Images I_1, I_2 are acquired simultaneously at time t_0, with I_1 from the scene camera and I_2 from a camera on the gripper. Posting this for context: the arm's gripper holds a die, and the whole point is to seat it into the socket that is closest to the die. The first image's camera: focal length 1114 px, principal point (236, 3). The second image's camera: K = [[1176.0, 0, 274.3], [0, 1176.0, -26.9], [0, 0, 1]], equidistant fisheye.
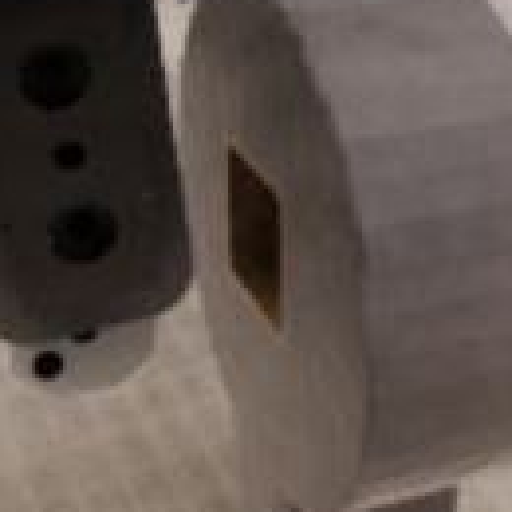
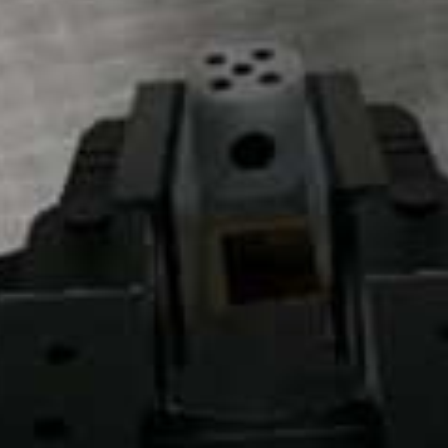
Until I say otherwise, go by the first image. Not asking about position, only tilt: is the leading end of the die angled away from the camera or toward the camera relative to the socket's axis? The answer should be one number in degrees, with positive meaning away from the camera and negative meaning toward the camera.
-3
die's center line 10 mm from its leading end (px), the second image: (244, 109)
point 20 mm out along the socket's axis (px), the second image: (262, 146)
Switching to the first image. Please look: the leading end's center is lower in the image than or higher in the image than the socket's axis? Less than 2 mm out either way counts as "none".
lower
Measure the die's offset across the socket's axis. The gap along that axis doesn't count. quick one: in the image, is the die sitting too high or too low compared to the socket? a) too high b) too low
b
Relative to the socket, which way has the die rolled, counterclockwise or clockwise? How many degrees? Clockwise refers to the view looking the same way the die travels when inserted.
6° counterclockwise
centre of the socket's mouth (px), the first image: (253, 235)
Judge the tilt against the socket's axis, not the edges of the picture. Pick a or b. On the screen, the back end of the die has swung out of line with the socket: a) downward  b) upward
b
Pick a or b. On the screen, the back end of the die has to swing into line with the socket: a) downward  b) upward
a
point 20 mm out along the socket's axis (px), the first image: (94, 264)
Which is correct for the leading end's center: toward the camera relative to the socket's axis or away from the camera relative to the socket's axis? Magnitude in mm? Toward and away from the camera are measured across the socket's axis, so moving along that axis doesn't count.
0.6 mm toward
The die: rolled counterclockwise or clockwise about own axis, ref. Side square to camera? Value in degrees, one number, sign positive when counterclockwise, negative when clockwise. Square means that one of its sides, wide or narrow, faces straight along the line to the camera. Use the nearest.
-23
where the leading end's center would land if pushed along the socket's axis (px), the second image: (262, 250)
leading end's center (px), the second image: (248, 168)
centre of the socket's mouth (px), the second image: (280, 261)
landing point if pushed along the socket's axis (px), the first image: (260, 269)
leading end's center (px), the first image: (144, 291)
